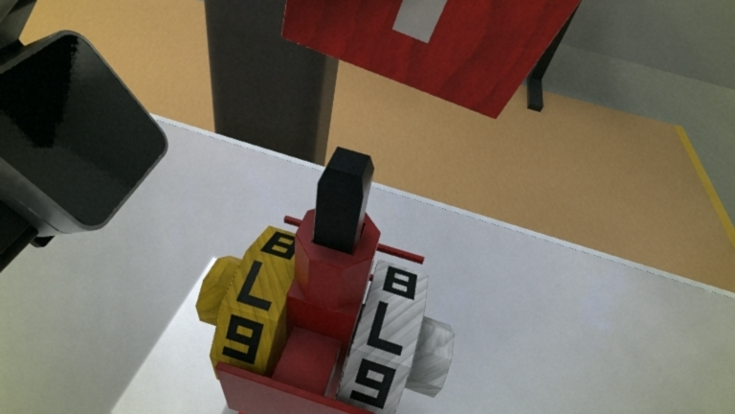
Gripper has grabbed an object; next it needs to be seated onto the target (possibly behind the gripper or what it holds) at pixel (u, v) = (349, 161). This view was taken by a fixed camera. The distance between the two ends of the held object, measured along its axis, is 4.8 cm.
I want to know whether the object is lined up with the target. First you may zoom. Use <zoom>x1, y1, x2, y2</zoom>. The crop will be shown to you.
<zoom>220, 0, 570, 350</zoom>
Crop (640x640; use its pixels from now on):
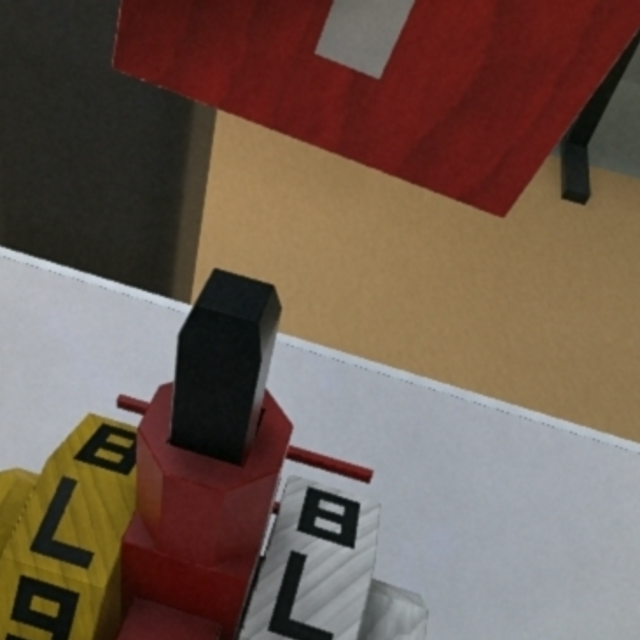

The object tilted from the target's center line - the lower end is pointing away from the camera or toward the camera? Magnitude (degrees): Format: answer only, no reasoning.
4 degrees away

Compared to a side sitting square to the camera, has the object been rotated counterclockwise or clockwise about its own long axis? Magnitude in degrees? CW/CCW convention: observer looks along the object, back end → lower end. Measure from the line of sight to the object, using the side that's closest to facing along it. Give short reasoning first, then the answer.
Across its lower end, its midline runs from (140, 25) to (501, 166)
Square to the camera, that would run from (144, 19) to (501, 173)
So it's rolled about 4° counterclockwise
Answer: 4 degrees counterclockwise

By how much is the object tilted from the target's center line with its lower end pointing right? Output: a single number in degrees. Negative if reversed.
-9

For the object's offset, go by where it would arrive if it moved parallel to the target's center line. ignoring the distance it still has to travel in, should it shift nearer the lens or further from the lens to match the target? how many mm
further from the lens, 2.4 mm

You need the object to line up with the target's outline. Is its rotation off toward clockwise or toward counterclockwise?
It's off toward counterclockwise.

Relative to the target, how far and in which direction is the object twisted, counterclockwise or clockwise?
It's twisted 10° counterclockwise.

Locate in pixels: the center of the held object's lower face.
(326, 98)

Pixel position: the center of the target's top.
(236, 294)

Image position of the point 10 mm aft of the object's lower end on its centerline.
(364, 3)

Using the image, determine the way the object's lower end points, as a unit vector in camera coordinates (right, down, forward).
[-0.29, 0.59, 0.76]

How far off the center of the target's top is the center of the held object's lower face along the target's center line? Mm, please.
30.2 mm

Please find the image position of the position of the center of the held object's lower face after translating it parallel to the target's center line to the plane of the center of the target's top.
(279, 314)
